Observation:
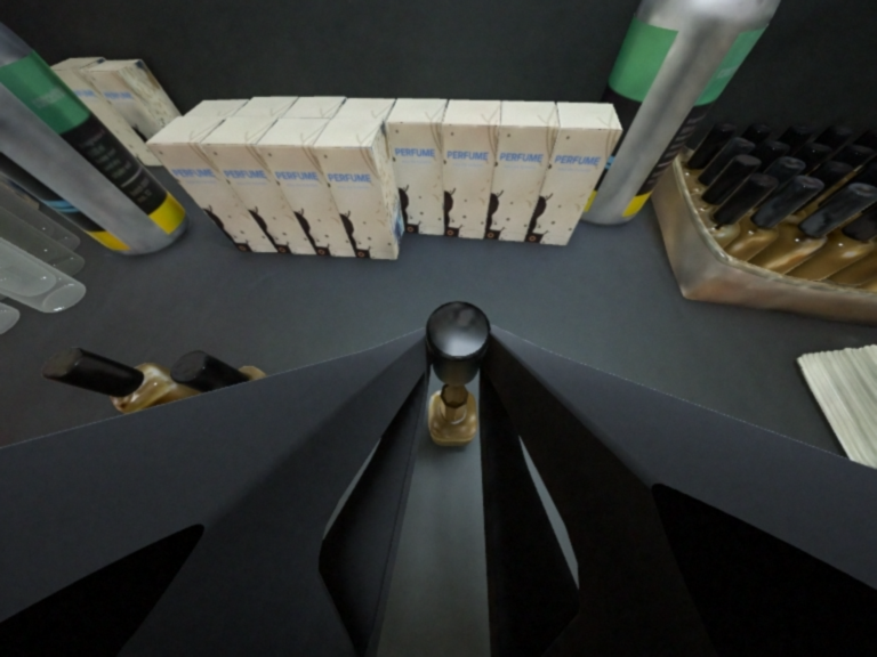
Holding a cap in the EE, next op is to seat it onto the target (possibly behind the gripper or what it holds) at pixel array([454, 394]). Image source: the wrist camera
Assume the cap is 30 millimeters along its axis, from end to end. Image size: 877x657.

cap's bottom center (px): (455, 363)

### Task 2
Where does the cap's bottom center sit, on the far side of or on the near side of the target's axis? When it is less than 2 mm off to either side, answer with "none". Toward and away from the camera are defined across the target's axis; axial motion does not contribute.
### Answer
far side

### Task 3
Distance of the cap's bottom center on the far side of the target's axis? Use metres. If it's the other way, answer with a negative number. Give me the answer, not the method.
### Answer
0.003
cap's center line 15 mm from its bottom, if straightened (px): (457, 343)
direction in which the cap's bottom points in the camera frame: [0.04, 0.41, 0.91]

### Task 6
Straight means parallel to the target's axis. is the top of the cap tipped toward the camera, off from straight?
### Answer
yes

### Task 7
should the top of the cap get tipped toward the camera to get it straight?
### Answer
no

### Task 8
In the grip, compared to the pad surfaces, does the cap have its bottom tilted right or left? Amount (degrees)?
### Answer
0°
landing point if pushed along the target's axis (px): (454, 386)
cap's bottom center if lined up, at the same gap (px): (455, 372)
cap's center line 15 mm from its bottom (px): (456, 349)
